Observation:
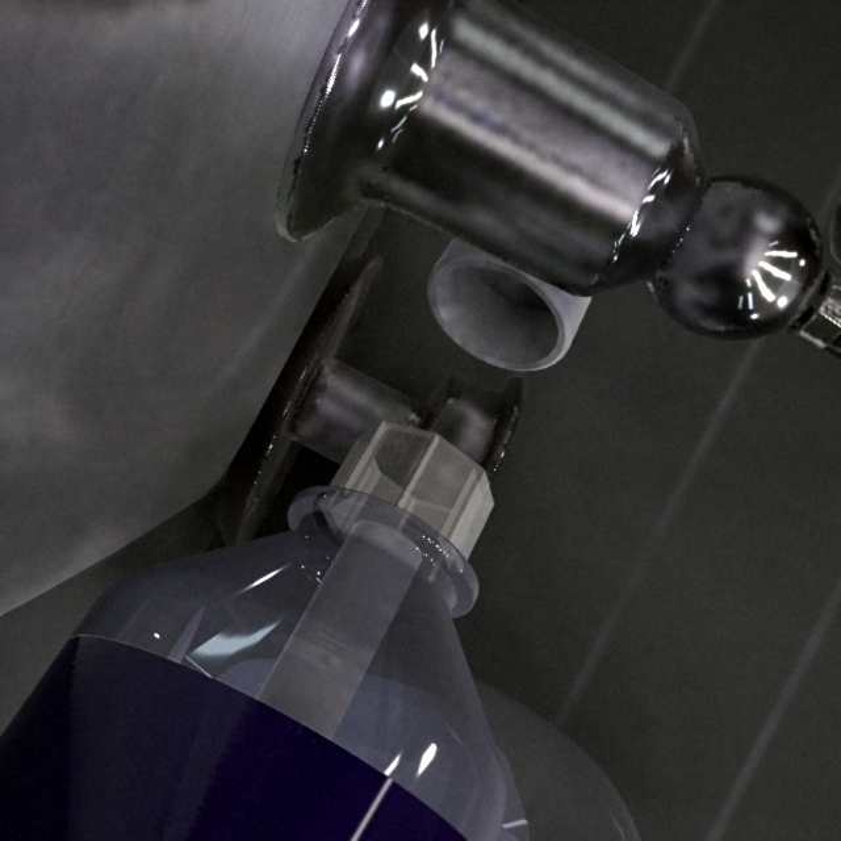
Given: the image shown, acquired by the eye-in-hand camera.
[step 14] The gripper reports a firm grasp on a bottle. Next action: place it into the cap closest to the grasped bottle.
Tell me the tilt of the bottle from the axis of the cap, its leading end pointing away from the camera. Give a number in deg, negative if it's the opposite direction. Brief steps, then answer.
If it were straight, the bottle would be seen about 62° from end-on
It's seen about 62° from end-on
Its tail end leans 62 - 62 = 0°
So: 0

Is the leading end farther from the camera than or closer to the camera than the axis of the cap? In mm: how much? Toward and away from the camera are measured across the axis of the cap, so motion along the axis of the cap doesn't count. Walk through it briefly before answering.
Leading end at [425, 471], cap at [495, 317]
Gap along the axis ≈ 34.5 mm
Pushed straight in, it lands at [529, 282]
Its miss has a component of 47.1 px closer to the camera
Scale that way ≈ 4.42 px/mm
Offset = 47.1 / 4.42 = 10.7 mm
So: Closer, 10.7 mm

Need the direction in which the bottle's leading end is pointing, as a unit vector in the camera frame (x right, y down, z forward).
[0.42, -0.75, 0.51]

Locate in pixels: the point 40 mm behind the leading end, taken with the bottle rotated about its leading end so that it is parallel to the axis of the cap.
[256, 776]
